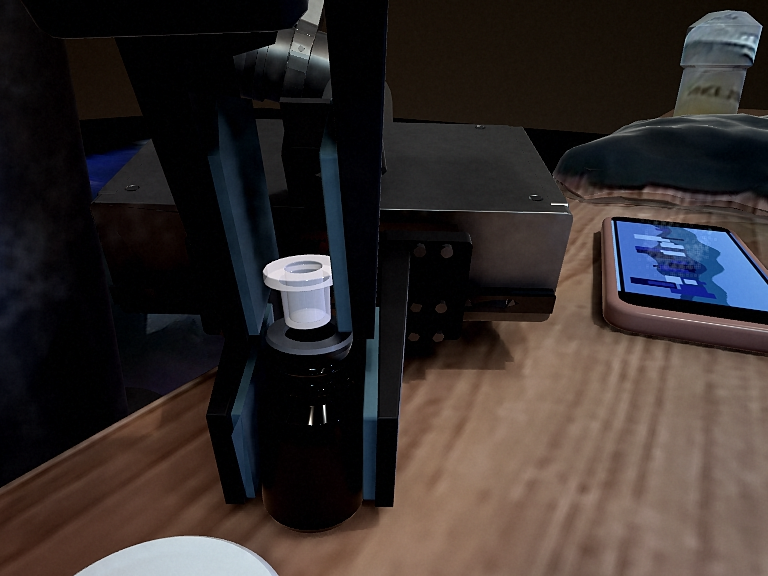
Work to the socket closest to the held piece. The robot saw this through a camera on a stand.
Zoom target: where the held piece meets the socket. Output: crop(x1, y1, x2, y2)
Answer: crop(270, 240, 380, 350)
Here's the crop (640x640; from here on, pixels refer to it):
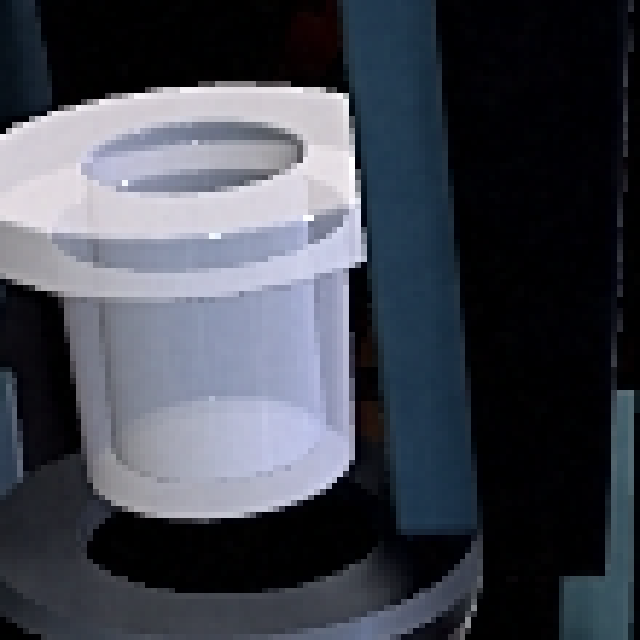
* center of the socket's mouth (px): (232, 524)
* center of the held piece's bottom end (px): (221, 464)
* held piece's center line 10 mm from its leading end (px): (199, 217)
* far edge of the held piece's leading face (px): (220, 411)
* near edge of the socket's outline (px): (234, 591)
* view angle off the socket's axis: 64°
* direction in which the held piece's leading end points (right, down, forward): [0.03, 0.93, 0.36]
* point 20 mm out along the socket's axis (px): (219, 14)
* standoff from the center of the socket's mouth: 1.7 mm
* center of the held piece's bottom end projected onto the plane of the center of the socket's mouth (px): (223, 504)
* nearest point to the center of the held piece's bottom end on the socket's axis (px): (231, 484)
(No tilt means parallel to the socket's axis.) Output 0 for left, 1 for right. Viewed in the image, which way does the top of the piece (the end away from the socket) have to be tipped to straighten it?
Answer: 1
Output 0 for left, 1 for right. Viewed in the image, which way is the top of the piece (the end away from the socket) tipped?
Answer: 0
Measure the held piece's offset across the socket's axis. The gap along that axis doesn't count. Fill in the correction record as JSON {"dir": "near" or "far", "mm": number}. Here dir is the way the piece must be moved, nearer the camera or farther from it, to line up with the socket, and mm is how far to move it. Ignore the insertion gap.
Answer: {"dir": "near", "mm": 1.8}
